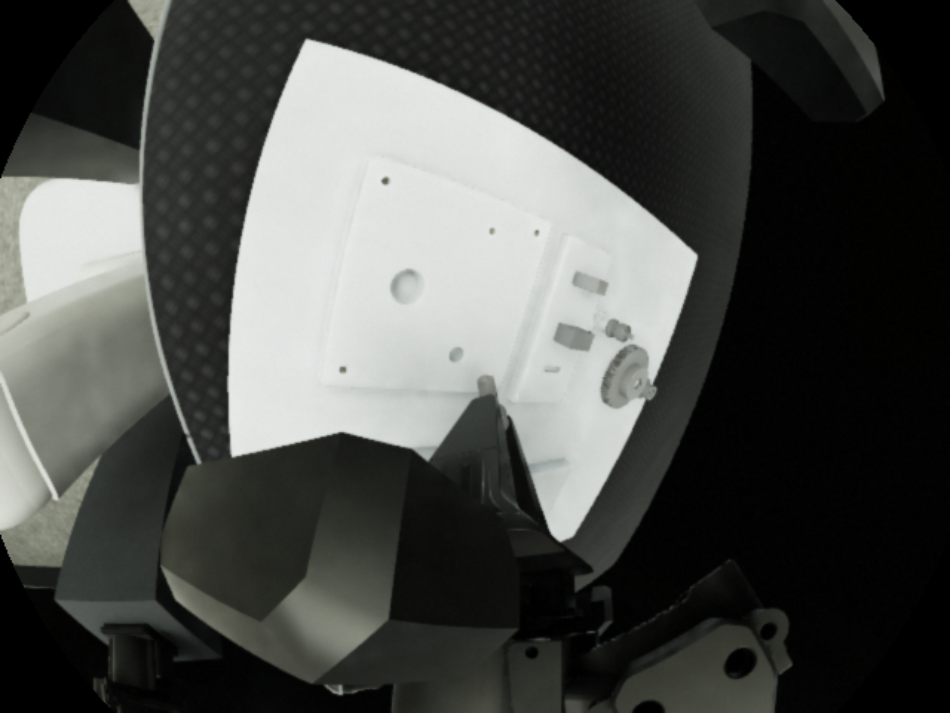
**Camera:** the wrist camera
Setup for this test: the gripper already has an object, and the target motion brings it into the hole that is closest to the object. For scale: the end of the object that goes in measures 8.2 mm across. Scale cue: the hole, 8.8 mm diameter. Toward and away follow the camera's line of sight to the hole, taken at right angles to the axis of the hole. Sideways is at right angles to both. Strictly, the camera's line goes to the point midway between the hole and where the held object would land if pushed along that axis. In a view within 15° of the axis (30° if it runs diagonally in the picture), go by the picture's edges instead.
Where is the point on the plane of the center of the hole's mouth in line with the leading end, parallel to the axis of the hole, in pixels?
(455, 355)
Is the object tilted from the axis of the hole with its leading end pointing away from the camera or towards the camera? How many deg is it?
Hard to tell from this view: probably between 5° towards and 25° away. A closer look or another angle would help.
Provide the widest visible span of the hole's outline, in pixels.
16
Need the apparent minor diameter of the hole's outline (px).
13
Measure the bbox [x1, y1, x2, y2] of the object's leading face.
[477, 374, 494, 386]
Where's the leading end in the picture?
(485, 380)
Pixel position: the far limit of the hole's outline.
(461, 358)
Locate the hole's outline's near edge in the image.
(451, 350)
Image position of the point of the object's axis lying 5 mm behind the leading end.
(487, 388)
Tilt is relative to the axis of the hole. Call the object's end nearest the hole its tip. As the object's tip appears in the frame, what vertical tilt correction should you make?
Tip tilted down
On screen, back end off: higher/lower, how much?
Lower, 27°
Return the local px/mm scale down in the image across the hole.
1.8
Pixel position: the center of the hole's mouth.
(456, 354)
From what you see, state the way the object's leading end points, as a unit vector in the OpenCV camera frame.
[-0.11, -0.65, 0.75]
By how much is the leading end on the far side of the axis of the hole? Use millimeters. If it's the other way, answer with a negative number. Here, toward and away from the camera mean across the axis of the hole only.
-0.5
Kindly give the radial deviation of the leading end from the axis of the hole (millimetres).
0.9
